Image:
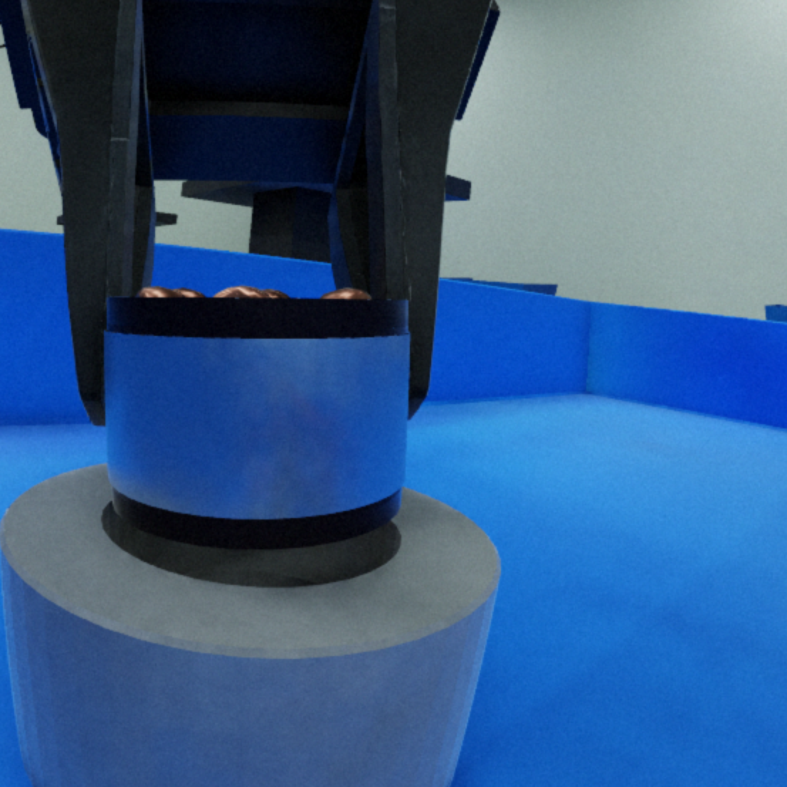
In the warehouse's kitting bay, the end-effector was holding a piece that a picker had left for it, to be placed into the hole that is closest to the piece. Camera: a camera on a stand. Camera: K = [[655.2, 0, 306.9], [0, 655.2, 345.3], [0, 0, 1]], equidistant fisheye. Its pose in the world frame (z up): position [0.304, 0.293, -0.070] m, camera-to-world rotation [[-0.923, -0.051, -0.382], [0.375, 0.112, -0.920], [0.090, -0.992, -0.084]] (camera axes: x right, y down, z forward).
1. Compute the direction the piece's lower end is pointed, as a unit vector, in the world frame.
[-0.07, 0.04, -1.00]

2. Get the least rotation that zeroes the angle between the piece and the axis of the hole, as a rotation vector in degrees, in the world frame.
[-2, -4, 0]

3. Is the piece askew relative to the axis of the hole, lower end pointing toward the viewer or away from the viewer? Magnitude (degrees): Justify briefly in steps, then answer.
If it were straight, the piece would be seen about 72° from end-on
It's seen about 73° from end-on
Its back end leans 73 - 72 = 1° away from the viewer, so its lower end points toward the viewer
Answer: 1° toward

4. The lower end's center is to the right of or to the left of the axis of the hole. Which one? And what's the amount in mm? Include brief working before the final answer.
Lower end at (256, 496), hole at (251, 521)
Gap along the axis ≈ 3.2 mm
Pushed straight in, it lands at (254, 521)
Its miss has a component of 2.9 px to the right
Scale that way ≈ 8.15 px/mm
Offset = 2.9 / 8.15 = 0.4 mm
Answer: 0.4 mm right

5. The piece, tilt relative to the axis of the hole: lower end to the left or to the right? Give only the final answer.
right

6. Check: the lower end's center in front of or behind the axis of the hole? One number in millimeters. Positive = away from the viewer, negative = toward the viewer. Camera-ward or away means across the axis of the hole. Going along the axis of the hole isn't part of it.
0.1
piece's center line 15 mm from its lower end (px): (256, 374)
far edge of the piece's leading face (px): (259, 461)
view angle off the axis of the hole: 69°
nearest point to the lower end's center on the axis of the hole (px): (253, 496)
